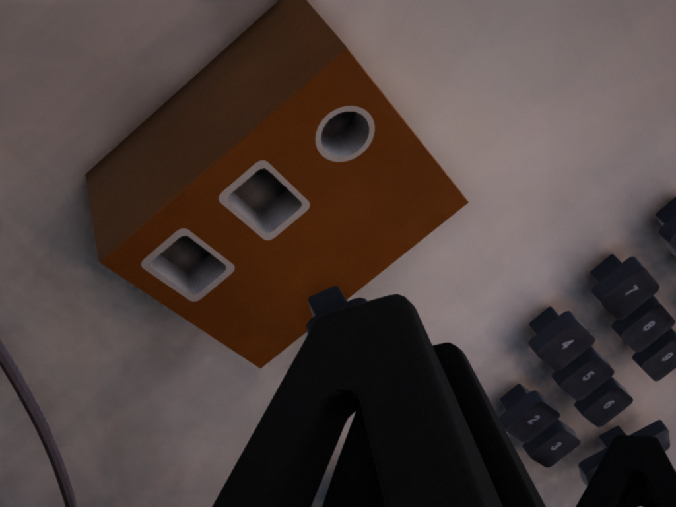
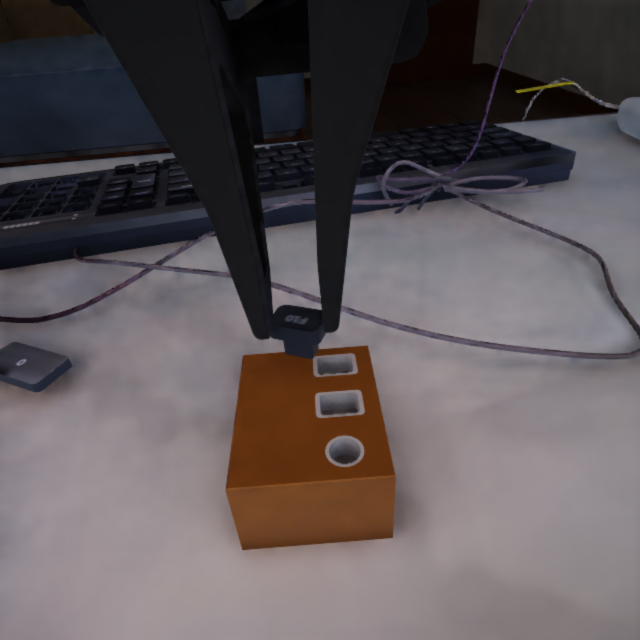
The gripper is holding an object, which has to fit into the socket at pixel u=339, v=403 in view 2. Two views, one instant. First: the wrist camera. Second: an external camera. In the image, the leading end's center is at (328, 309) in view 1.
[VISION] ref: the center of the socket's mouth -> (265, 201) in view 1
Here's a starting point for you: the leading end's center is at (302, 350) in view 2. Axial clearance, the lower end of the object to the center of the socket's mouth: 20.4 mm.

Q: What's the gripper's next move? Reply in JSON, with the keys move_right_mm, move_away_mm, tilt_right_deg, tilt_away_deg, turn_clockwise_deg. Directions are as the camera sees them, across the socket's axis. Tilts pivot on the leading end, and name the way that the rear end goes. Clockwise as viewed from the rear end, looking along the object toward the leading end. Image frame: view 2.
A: {"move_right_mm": 9.6, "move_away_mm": -1.5, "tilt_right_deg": 1, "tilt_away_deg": 2, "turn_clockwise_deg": -24}
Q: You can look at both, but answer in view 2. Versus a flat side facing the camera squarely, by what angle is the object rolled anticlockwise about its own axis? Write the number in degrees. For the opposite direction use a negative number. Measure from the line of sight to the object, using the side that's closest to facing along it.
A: -27.6
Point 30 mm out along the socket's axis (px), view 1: (319, 315)
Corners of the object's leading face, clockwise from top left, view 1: (306, 297), (338, 284), (348, 319), (318, 333)
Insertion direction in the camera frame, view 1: [-0.33, -0.59, 0.74]
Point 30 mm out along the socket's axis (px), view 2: (335, 323)
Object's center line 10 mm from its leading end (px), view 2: (298, 322)
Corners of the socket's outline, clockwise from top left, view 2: (319, 394), (357, 391), (360, 412), (320, 415)
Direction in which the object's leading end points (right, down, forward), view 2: [0.08, 0.80, 0.60]
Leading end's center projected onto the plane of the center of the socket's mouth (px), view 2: (307, 402)
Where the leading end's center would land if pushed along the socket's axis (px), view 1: (292, 236)
